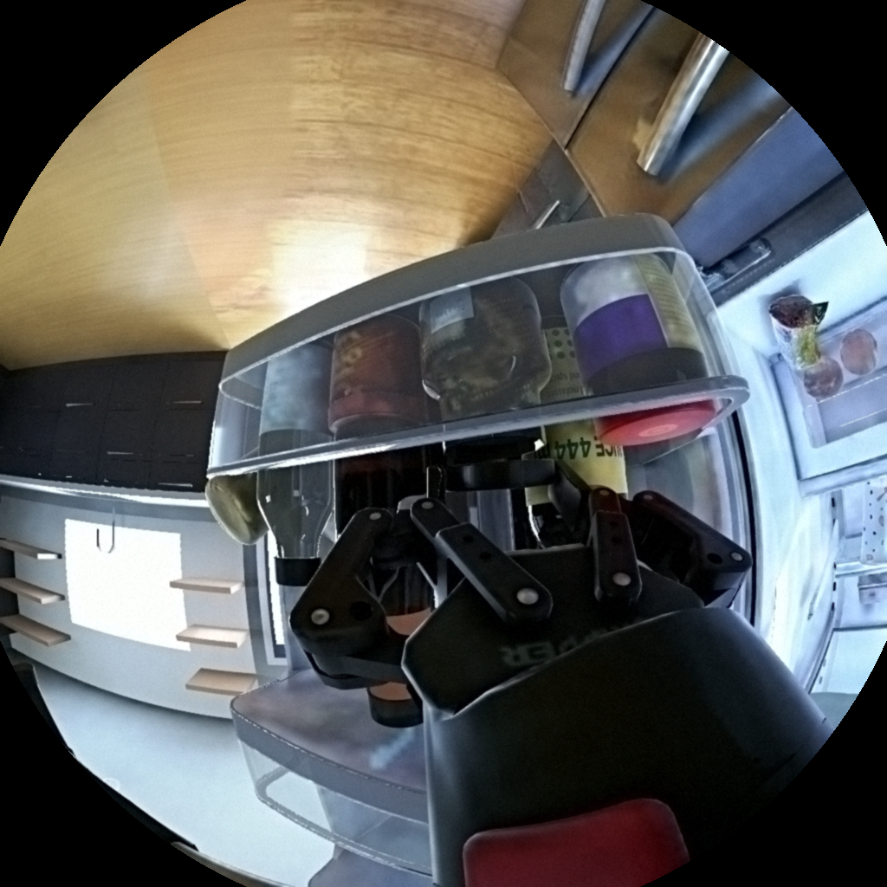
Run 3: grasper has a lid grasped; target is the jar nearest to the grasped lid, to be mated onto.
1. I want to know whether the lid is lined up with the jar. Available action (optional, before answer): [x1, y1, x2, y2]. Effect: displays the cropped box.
[410, 320, 620, 530]
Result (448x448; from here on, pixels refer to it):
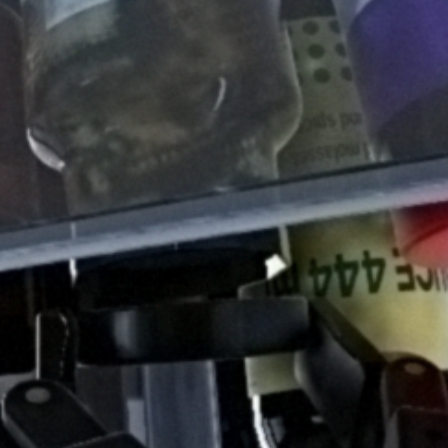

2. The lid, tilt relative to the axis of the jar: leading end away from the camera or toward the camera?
toward

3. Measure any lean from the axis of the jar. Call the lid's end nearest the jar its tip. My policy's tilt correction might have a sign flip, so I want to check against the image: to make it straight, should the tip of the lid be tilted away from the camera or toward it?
The tip should be tilted away from the camera.

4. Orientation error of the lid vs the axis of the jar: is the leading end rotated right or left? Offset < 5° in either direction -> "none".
none

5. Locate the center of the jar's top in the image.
(181, 278)

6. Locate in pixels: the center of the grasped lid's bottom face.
(183, 308)

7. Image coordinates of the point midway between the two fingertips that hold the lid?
(181, 336)

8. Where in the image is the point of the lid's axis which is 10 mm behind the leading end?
(186, 350)

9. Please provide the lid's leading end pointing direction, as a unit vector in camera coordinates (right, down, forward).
[-0.06, -0.99, 0.11]

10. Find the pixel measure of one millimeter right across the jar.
4.2

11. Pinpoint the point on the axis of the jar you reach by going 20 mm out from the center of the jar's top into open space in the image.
(188, 362)

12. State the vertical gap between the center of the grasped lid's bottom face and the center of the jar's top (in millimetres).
7

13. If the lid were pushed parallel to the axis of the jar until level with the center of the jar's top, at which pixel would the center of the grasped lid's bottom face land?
(181, 280)

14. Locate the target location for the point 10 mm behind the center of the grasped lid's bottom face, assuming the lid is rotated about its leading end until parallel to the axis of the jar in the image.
(187, 349)
